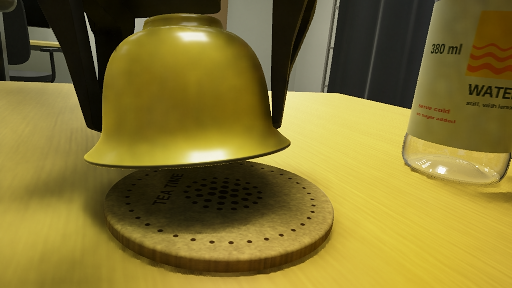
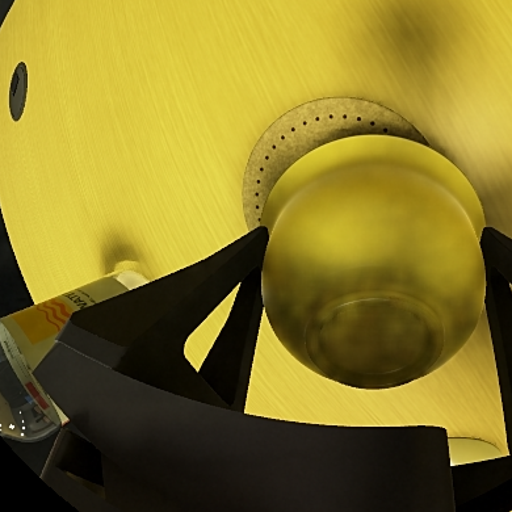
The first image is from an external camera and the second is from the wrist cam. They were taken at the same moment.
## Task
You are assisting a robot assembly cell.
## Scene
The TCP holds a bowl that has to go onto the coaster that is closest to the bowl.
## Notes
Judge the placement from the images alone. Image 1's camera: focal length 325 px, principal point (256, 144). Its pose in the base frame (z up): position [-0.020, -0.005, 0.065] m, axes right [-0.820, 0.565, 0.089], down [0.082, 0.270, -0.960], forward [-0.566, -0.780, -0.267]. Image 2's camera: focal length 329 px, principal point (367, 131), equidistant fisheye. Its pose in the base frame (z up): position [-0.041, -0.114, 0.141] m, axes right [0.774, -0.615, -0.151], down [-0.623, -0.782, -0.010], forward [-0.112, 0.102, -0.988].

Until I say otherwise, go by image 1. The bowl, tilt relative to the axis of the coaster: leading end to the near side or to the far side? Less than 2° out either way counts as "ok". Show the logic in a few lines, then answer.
If it were straight, the bowl would be seen about 73° from end-on
It's seen about 81° from end-on
Its rear end leans 81 - 73 = 8° to the far side, so its leading end points to the near side
Answer: near side
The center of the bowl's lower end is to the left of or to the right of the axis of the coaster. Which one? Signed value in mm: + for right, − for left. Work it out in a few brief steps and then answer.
Leading end at (193, 149), coaster at (223, 192)
Gap along the axis ≈ 13.8 mm
Pushed straight on, it lands at (192, 176)
Its miss has a component of 32.3 px left
Scale that way ≈ 2.21 px/mm
Offset = 32.3 / 2.21 = 14.6 mm
Answer: -14.6
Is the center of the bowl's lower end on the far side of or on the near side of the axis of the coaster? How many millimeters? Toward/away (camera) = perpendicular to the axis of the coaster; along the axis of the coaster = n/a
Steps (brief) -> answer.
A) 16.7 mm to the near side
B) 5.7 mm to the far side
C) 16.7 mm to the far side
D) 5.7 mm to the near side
Image 1: leading end at (193, 149), coaster at (223, 192)
Image 2: leading end at (373, 249), coaster at (337, 206)
Let g be the gap along the axis, d the offset away from image 1's camera, and s the offset to the right in image 1
s ≈ -14.6 mm
In image 1 it looks 19.1 mm out along the axis: 0.91 g + 0.41 d + 0.02 s = 19.1
In image 2 it looks 21.8 mm across the axis (down is positive): 0.85 d - 0.52 s = 21.8
Solving: g = 13.8 mm, d = 16.7 mm
Answer: C
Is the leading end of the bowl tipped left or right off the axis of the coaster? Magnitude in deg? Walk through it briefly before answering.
Leading end at (193, 149)
50 mm back along its center line: (185, 38)
If it were straight, that would be at (197, 36)
The difference has a component of 13.1 px left
At about 2.35 px/mm, that's 13.1 / 2.35 = 5.6 mm
Its rear end leans asin(5.6 / 50) = 6° that way, so its leading end points right
Answer: 6° right
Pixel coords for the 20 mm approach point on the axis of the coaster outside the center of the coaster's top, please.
(226, 148)
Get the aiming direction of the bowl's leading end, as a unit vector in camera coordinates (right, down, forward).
[0.04, 0.99, 0.15]
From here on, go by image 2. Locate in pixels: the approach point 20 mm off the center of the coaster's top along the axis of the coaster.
(324, 217)
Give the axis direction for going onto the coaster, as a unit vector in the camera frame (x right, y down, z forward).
[0.15, 0.01, 0.99]
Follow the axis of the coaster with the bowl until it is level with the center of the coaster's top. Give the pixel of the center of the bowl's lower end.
(377, 238)
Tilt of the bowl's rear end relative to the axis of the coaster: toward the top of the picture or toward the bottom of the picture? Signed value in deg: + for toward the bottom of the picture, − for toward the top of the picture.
+6
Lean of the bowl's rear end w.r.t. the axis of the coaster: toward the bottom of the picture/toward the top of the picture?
down
